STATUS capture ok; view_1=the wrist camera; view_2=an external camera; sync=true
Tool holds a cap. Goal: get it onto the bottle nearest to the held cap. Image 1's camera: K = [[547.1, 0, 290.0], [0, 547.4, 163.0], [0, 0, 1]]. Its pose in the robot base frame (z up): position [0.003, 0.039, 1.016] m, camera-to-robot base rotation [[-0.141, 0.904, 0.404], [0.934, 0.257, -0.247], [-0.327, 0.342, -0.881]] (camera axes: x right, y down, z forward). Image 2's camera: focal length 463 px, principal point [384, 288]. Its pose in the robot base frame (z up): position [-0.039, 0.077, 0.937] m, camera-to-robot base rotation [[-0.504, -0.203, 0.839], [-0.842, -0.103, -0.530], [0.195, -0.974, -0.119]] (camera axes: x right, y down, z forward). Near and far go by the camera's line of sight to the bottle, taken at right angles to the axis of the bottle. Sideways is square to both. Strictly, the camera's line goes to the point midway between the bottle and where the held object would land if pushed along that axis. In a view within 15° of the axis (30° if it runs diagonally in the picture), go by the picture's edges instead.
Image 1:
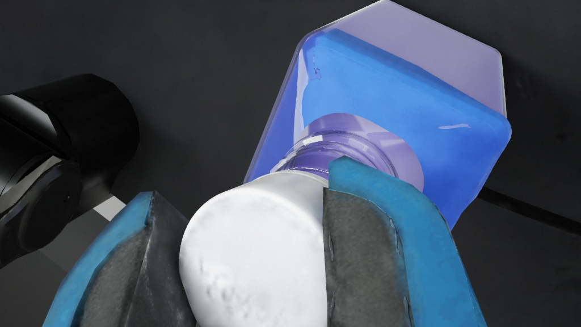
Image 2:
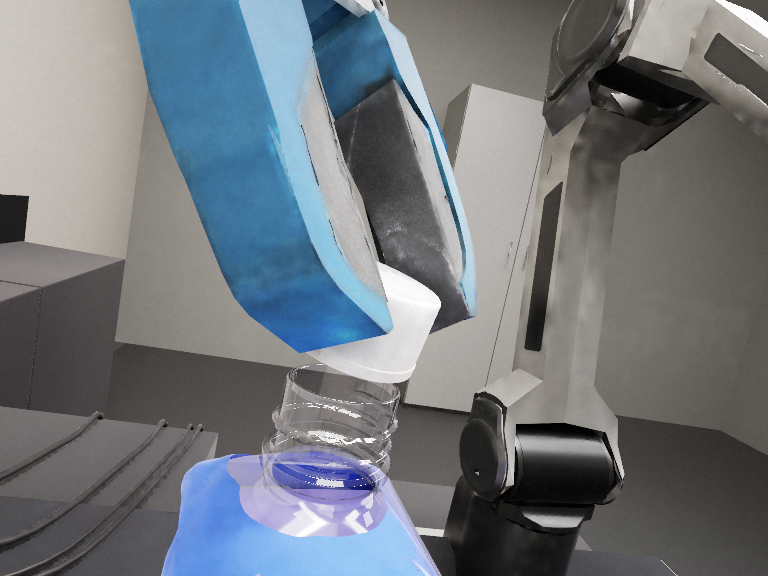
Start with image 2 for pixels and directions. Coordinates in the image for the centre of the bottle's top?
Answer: [344, 380]
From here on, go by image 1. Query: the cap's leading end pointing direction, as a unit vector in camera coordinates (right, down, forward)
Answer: [0.41, -0.12, 0.90]
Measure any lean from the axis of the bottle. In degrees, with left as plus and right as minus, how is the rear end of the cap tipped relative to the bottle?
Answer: +11°
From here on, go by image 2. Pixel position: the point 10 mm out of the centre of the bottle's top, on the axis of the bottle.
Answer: [351, 347]
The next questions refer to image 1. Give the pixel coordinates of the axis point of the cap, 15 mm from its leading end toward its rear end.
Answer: [268, 267]
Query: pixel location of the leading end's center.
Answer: [295, 249]
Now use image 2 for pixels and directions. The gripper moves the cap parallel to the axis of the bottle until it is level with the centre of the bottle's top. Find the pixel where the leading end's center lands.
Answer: [342, 377]
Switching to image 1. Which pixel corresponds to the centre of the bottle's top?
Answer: [311, 223]
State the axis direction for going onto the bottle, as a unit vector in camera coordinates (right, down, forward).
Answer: [0.33, -0.34, 0.88]
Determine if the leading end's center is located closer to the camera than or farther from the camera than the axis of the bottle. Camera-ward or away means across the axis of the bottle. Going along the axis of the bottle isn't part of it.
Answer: farther
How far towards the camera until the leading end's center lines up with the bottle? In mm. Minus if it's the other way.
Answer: 3
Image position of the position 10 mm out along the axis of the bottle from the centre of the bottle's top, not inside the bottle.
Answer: [299, 241]
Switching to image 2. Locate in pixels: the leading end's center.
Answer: [349, 345]
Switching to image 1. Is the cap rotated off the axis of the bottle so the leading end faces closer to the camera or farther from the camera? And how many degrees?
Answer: 8° farther
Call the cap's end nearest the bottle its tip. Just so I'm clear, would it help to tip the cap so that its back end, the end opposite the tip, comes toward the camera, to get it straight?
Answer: No
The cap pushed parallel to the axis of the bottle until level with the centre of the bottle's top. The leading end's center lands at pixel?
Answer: [307, 231]
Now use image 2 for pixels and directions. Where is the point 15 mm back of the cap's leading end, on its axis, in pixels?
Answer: [368, 300]
